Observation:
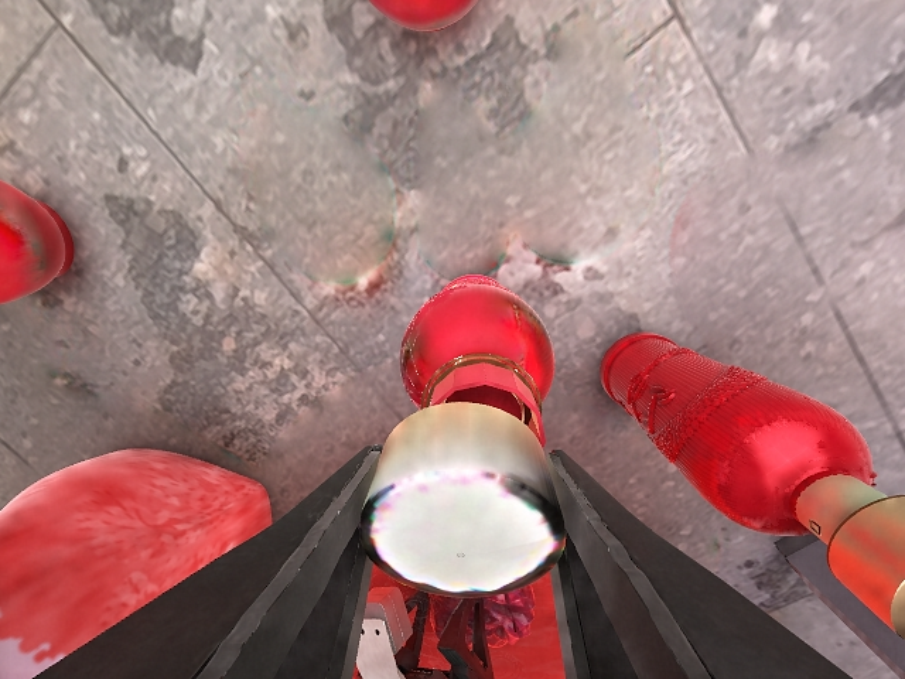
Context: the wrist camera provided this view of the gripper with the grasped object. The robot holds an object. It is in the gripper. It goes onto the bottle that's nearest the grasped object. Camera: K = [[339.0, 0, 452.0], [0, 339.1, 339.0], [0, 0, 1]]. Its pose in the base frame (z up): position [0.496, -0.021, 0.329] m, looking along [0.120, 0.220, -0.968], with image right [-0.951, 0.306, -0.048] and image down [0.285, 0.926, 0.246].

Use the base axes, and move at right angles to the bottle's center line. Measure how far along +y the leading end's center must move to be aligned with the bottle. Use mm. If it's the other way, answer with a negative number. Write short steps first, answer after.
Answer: Move right ≈ 6.3 mm, along [-0.96, 0.27, 0.00]
Move to the far side ≈ 0.5 mm, along [0.27, 0.96, 0.00]
y: 6.3 × 0.27 + 0.5 × 0.96 = 2.2 mm
Final answer: 2.2
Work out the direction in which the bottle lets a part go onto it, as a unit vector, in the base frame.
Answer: [0.00, 0.00, -1.00]
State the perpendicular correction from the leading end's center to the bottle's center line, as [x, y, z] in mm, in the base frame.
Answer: [-5.9, 2.3, 0.0]
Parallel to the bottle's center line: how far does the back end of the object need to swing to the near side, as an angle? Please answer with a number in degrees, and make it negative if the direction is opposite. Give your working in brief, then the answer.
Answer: Leading end at (462, 465)
20 mm back along its center line: (460, 534)
If it were straight, that would be at (460, 519)
The difference has a component of 16.5 px to the far side
At about 3.67 px/mm, that's 16.5 / 3.67 = 4.5 mm
Its back end leans asin(4.5 / 20) = 13° that way, so its leading end points to the near side
Final answer: 13
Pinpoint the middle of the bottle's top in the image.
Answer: (483, 439)
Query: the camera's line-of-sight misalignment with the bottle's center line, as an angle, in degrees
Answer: 31°
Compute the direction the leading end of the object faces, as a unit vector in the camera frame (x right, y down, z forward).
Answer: [0.05, -0.46, 0.89]
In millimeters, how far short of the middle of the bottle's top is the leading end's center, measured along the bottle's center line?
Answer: 14.9 mm
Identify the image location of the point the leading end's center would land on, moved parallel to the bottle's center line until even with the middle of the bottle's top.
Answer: (463, 437)
